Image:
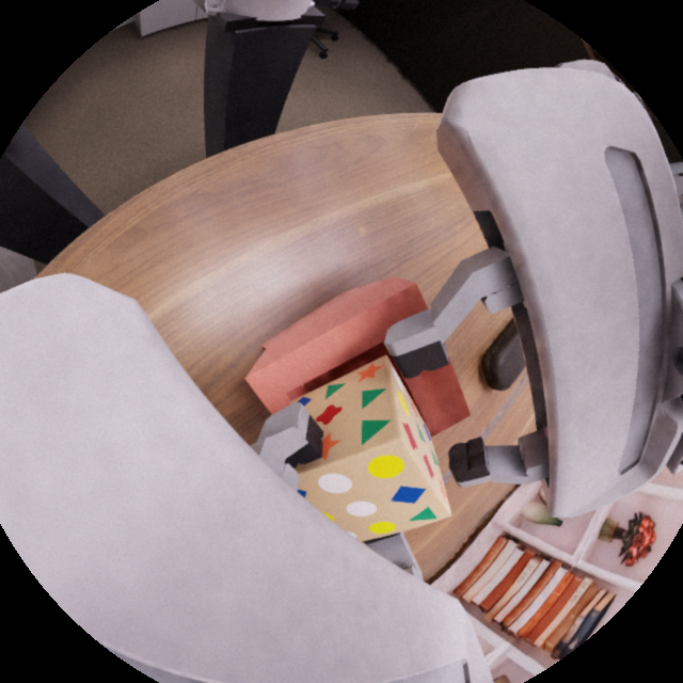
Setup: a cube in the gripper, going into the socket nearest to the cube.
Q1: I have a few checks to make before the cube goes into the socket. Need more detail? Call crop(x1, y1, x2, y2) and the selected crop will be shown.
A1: crop(220, 250, 510, 540)
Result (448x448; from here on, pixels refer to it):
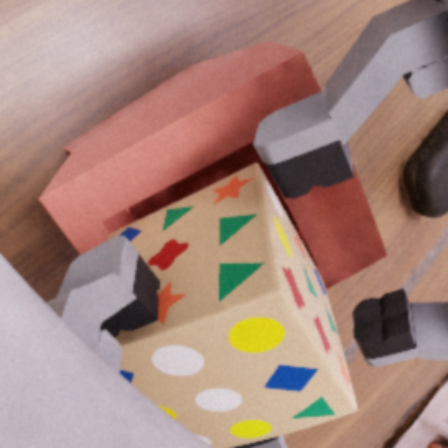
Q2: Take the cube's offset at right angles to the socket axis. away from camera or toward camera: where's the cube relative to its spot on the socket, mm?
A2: away from camera, 2 mm
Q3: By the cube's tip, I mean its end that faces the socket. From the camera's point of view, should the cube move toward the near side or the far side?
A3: Toward the near side.
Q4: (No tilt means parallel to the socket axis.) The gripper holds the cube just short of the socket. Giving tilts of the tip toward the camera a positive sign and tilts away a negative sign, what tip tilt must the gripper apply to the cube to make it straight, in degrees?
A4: -4°
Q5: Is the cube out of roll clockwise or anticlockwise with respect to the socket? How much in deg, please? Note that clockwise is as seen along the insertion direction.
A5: anticlockwise, 1°
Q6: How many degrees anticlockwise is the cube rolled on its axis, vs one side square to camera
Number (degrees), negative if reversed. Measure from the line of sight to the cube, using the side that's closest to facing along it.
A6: 29
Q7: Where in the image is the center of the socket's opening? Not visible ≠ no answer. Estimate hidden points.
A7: (216, 248)
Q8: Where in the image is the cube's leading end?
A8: (220, 260)
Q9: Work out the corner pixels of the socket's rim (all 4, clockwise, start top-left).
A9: (101, 221), (253, 140), (318, 267), (185, 329)
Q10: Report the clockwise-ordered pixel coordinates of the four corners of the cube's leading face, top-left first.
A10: (108, 232), (257, 160), (323, 281), (191, 332)
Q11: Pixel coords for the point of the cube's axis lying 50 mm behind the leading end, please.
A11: (219, 379)
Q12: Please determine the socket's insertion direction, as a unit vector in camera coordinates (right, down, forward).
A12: [-0.02, -0.30, 0.95]
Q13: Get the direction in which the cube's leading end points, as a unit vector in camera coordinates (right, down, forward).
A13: [0.07, -0.38, 0.92]
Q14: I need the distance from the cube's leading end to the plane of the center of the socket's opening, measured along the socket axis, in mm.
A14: 4 mm
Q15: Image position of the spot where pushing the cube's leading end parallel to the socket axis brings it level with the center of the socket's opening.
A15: (219, 253)
